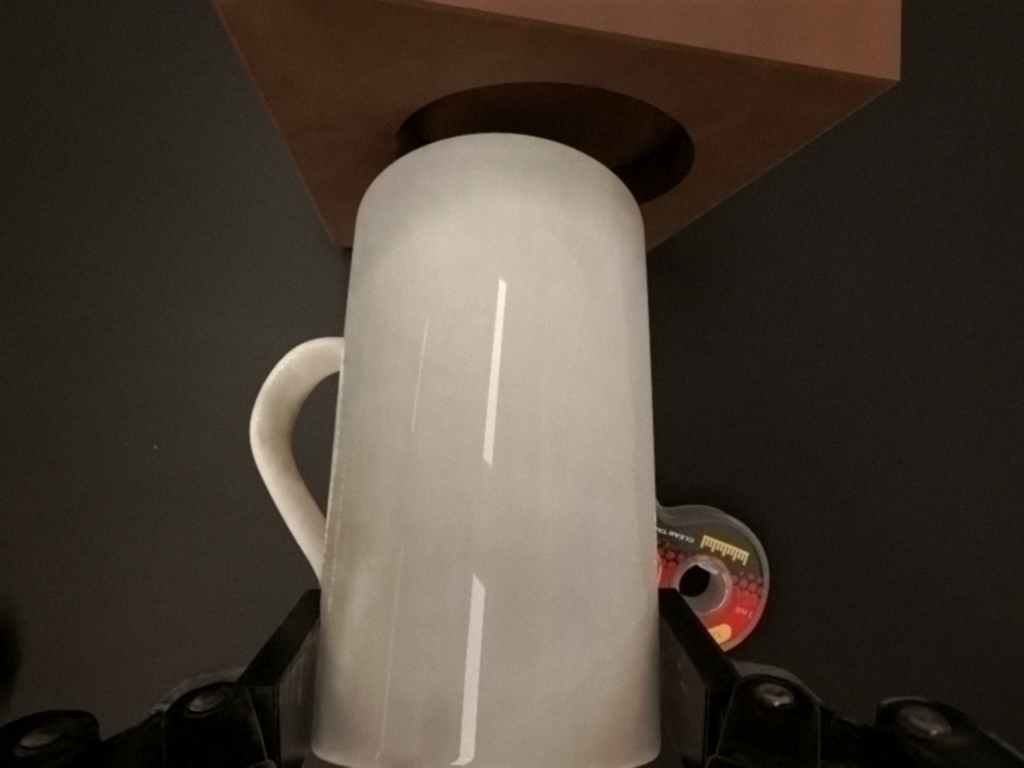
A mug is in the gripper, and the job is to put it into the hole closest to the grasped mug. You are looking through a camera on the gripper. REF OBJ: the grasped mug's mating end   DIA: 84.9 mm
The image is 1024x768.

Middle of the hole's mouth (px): (542, 167)
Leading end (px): (500, 248)
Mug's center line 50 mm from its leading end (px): (496, 397)
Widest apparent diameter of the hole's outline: 301 px
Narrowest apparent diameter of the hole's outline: 135 px
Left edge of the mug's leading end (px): (359, 244)
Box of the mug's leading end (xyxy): [356, 129, 643, 323]
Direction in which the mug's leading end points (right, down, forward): [0.01, -0.90, 0.45]
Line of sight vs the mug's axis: 50 degrees
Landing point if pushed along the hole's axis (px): (504, 173)
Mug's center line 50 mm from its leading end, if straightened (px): (491, 413)
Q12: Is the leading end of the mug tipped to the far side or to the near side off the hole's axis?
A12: Far side
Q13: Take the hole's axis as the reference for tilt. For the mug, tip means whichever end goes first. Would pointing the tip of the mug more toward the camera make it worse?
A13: No
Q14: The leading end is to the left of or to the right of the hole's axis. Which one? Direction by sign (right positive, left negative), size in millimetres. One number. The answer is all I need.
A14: -11.2
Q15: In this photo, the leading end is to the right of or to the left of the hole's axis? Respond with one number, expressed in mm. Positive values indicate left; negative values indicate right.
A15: 11.2
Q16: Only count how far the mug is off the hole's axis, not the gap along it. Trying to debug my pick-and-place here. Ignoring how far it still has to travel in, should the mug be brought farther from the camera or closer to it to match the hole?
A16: Closer
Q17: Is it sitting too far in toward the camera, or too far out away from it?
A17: Too far out away from it
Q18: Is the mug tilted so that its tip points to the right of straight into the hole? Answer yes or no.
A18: no
